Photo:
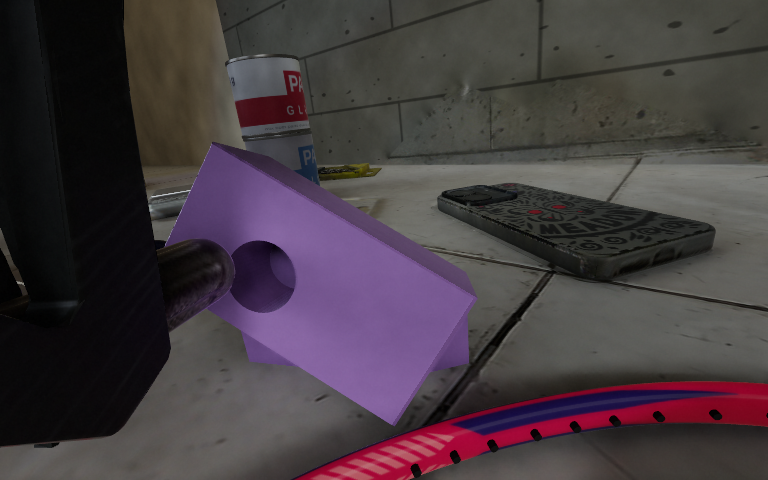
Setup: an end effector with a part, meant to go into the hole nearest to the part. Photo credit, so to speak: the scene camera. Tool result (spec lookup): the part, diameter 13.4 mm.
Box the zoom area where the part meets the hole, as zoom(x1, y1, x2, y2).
zoom(160, 210, 380, 430)
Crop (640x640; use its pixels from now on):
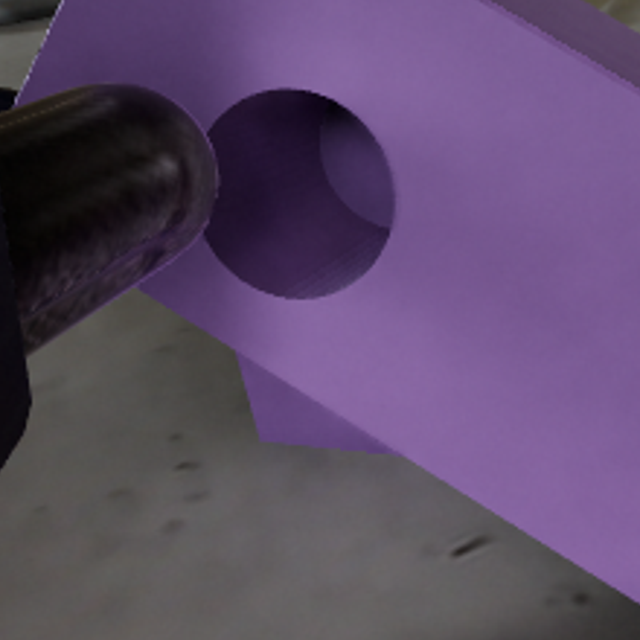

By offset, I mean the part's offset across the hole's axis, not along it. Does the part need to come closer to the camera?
Yes.

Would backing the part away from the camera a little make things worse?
Yes

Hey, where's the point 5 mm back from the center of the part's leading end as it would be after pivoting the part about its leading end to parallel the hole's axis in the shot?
[103, 176]

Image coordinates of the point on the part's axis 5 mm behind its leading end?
[103, 185]

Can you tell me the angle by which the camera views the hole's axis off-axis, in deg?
29.6

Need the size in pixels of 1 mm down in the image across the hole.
12.6

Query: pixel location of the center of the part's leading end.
[149, 162]

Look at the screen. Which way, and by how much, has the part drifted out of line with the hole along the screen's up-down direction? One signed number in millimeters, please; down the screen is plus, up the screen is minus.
-6 mm

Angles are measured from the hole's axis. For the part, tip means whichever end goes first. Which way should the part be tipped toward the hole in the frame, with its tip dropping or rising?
dropping

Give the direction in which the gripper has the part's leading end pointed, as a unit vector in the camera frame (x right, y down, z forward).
[0.14, -0.23, 0.96]

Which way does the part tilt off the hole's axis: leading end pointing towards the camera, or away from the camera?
Towards

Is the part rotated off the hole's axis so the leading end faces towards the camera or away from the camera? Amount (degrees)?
3.0 degrees towards

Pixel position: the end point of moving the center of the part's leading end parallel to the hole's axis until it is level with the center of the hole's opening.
[220, 141]

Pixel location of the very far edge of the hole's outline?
[200, 228]

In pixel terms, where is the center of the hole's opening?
[292, 195]

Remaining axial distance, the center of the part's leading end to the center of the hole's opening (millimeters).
9 mm
